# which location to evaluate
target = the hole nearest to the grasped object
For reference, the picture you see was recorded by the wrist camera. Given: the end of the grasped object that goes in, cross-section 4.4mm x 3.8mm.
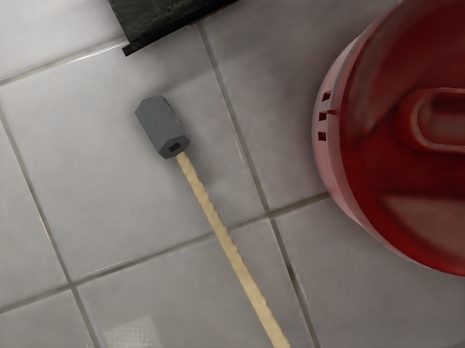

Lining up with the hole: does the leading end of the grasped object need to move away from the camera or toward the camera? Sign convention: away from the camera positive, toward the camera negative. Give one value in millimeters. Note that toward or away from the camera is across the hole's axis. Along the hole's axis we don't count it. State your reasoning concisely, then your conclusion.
Leading end at [181, 156], hole at [174, 147]
Gap along the axis ≈ 6.9 mm
Pushed straight in, it lands at [174, 145]
Its miss has a component of 2.2 px toward the camera
Scale that way ≈ 1.16 px/mm
Offset = 2.2 / 1.16 = 1.9 mm
Final answer: 1.9
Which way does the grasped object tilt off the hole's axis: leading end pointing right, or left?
right
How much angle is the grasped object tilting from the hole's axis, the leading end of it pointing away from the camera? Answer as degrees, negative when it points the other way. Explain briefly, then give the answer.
If it were straight, the grasped object would be seen about 60° from end-on
It's seen about 45° from end-on
Its back end leans 60 - 45 = 15° toward the camera, so its leading end points away from the camera
Final answer: 15
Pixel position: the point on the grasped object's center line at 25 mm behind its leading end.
[201, 193]
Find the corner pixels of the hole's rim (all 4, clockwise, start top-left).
[167, 148], [177, 141], [181, 145], [171, 152]
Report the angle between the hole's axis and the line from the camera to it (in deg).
58
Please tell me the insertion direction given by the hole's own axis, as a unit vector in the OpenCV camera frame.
[-0.49, -0.76, 0.43]
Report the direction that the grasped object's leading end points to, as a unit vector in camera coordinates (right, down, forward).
[-0.40, -0.65, 0.65]
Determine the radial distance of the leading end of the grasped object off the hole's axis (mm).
2.0
